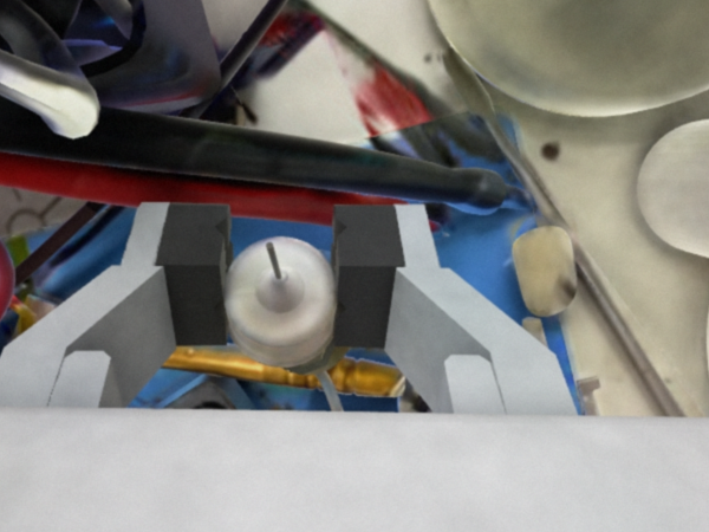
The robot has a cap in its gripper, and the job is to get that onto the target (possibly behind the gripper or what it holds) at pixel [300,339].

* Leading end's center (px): x=281, y=309
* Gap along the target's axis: 14 mm
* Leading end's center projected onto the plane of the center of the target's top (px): x=290, y=294
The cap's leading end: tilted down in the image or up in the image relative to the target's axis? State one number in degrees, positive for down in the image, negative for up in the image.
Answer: 26
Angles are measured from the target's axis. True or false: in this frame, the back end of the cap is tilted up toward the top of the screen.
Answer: True
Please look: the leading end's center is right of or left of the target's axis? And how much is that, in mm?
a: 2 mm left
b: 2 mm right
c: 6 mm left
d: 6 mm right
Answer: a
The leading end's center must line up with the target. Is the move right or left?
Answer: Right
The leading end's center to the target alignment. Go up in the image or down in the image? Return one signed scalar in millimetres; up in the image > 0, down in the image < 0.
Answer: -9
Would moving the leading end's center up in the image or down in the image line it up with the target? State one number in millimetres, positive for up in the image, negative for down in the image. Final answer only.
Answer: -9
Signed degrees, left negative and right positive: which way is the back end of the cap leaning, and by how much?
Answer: +5°
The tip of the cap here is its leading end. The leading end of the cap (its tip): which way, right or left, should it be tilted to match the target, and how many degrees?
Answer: Right, 5°
